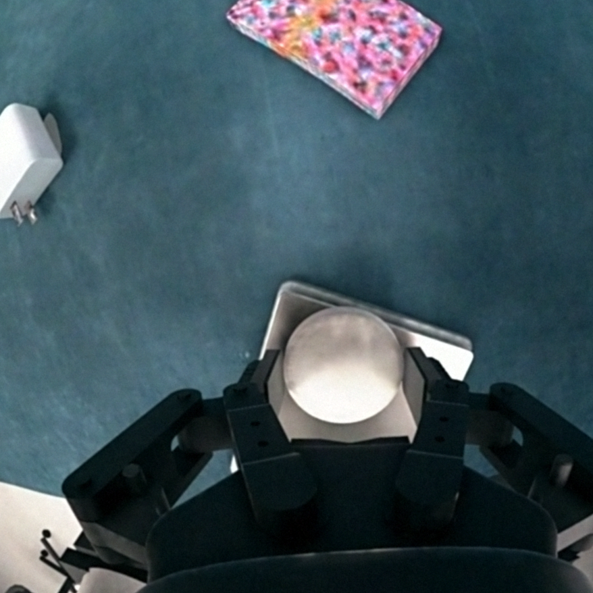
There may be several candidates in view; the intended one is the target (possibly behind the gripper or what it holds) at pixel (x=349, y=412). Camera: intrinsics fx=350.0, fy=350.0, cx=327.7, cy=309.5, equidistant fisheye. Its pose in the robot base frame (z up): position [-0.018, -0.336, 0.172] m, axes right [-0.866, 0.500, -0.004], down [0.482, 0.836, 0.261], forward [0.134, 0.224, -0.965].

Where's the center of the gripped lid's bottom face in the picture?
(343, 362)
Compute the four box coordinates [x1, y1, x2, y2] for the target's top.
[234, 289, 476, 496]
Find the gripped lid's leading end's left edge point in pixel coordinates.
(285, 368)
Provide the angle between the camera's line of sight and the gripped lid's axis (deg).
23 degrees
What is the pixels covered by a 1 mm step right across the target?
2.0
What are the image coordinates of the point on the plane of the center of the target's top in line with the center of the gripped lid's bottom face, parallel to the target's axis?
(343, 361)
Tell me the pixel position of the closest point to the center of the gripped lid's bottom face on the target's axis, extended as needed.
(349, 413)
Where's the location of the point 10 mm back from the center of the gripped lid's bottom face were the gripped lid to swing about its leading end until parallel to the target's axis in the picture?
(343, 371)
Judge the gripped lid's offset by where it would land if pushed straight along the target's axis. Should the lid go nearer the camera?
No
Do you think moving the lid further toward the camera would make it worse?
Yes
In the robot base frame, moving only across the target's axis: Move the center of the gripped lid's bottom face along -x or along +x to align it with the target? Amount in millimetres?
+x, 10.9 mm
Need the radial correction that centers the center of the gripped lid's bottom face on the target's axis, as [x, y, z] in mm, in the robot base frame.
[10.9, 26.2, 0.0]
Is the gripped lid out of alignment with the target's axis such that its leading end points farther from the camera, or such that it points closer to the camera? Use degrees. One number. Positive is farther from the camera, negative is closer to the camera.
1
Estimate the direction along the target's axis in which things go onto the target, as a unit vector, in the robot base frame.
[0.00, 0.00, -1.00]
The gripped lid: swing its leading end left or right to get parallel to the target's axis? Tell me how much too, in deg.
0 degrees
